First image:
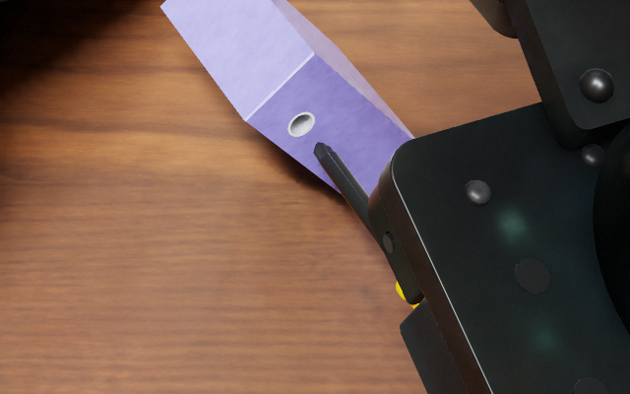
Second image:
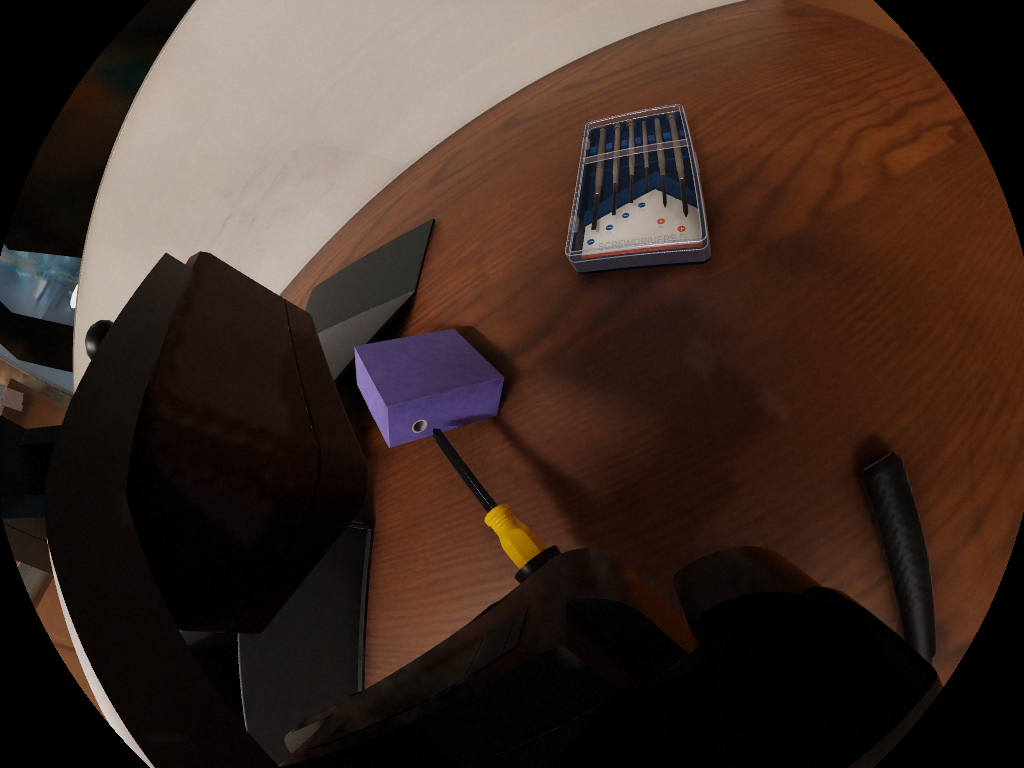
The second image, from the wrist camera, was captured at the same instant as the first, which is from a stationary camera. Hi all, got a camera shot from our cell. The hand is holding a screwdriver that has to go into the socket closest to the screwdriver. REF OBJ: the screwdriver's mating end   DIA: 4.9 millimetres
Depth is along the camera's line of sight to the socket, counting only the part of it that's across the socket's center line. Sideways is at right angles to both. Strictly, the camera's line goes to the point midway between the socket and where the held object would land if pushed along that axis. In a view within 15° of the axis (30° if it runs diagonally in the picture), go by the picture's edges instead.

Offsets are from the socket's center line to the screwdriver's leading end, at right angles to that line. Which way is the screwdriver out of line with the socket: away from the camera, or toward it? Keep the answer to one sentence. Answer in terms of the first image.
It is out of line away from the camera.
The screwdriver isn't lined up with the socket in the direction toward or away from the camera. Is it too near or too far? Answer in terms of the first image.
Too far
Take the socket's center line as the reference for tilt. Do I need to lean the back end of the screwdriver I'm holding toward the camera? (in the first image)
Yes.
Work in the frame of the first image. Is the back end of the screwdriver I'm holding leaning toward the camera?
No.
